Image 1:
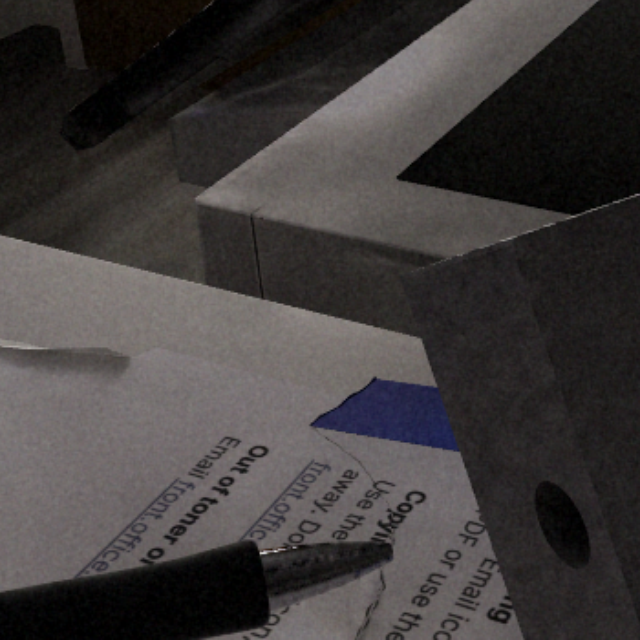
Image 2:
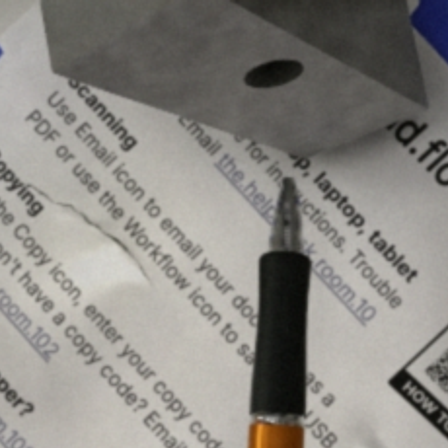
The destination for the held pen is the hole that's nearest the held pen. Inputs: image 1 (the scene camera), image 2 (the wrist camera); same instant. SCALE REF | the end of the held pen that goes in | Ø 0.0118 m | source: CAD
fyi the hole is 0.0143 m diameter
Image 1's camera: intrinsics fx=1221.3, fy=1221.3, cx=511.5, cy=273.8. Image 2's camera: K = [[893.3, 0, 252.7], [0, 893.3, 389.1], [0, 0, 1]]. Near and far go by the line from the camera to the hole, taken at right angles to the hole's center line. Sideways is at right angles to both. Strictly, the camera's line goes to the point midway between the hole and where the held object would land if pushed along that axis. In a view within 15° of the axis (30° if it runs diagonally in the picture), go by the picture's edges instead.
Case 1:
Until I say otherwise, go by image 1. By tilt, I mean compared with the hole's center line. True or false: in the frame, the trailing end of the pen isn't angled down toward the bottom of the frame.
True
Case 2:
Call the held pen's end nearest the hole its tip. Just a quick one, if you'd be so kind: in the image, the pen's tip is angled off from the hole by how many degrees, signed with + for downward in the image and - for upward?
+12°
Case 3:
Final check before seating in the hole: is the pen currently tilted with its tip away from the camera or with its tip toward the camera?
It is tilted with its tip 8° toward the camera.
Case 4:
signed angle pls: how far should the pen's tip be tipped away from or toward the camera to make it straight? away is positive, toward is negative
+8°
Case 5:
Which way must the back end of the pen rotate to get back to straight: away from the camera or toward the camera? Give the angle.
Toward the camera, 8°
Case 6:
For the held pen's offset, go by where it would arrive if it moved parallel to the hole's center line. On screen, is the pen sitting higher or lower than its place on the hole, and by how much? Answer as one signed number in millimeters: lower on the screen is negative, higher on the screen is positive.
+7.0 mm
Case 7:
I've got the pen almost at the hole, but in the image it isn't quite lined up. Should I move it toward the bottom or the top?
bottom
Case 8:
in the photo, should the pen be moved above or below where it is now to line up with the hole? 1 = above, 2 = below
2
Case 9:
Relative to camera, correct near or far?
Far
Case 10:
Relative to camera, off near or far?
Near
